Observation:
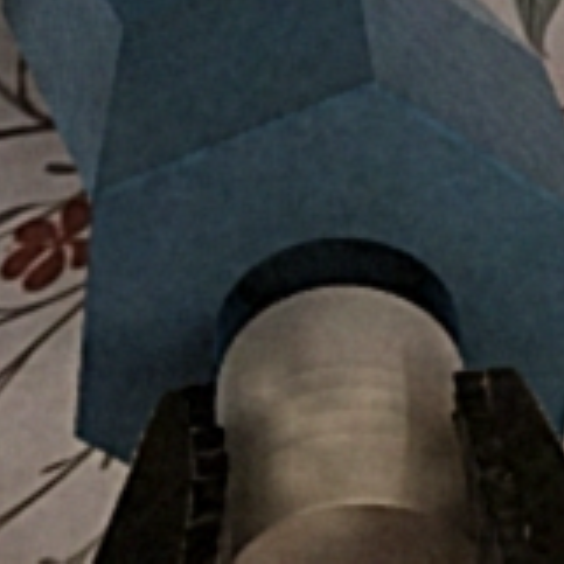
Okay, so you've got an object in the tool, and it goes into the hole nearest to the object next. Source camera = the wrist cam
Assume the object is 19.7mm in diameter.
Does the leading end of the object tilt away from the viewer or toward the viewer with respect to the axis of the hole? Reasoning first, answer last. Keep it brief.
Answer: If it were straight, the object would be seen about 45° from end-on
It's seen about 41° from end-on
Its tail end leans 45 - 41 = 4° toward the viewer, so its leading end points away from the viewer
Final answer: away
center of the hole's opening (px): (337,341)
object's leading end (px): (341,392)
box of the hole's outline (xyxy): [213, 237, 460, 439]
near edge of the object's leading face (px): (332,284)
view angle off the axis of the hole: 43 degrees
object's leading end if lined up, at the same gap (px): (341,388)
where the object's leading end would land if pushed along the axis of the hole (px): (337,345)
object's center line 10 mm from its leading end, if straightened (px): (350,503)
